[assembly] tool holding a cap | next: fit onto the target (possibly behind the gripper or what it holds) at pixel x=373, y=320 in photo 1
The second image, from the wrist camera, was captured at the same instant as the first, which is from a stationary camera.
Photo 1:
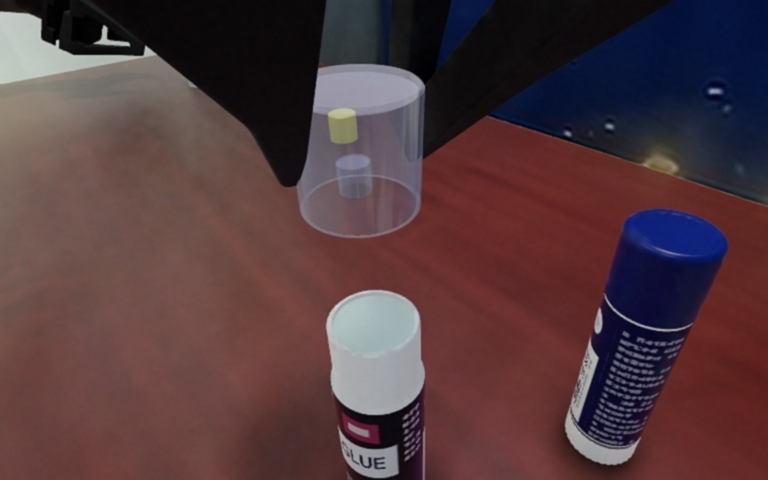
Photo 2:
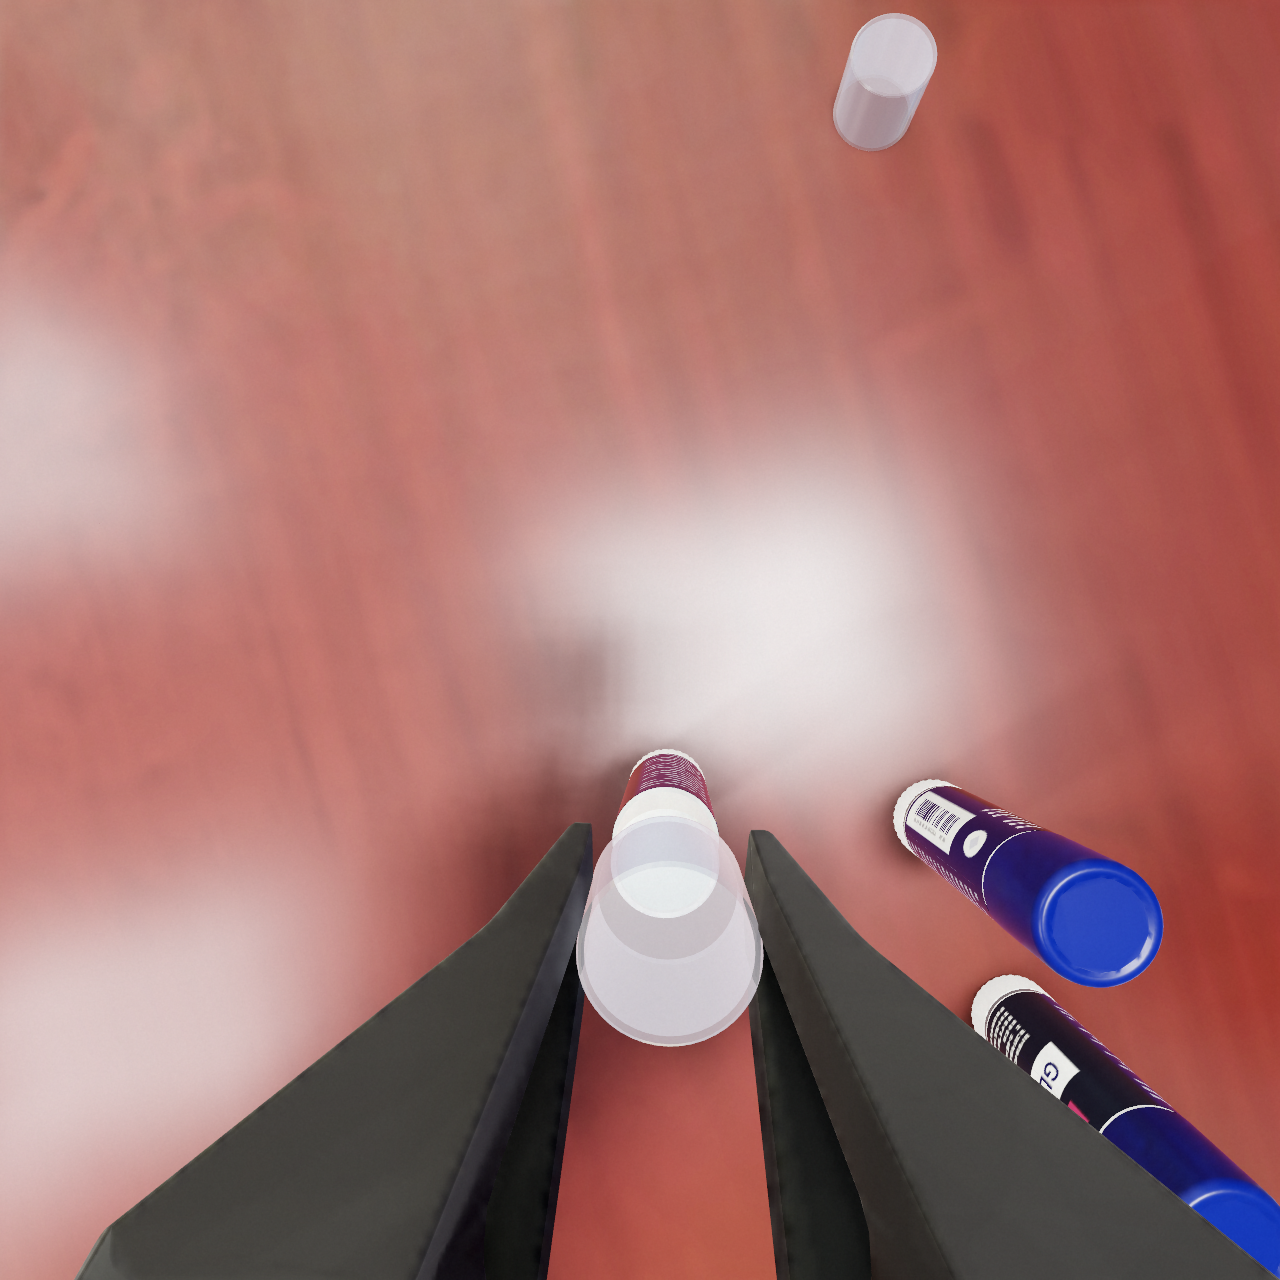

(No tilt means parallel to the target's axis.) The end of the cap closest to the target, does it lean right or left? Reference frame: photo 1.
It leans left.
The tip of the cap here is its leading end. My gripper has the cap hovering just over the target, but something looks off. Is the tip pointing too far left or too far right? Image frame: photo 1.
Too far left.
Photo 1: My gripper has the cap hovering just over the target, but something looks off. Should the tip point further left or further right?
Further right.
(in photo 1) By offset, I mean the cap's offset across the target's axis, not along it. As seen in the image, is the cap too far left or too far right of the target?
Too far left
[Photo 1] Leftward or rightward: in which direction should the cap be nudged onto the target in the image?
Rightward
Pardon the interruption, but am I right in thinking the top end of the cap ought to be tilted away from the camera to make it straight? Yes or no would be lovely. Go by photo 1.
Yes
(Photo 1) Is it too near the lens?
No
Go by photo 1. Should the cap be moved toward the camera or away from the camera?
toward the camera
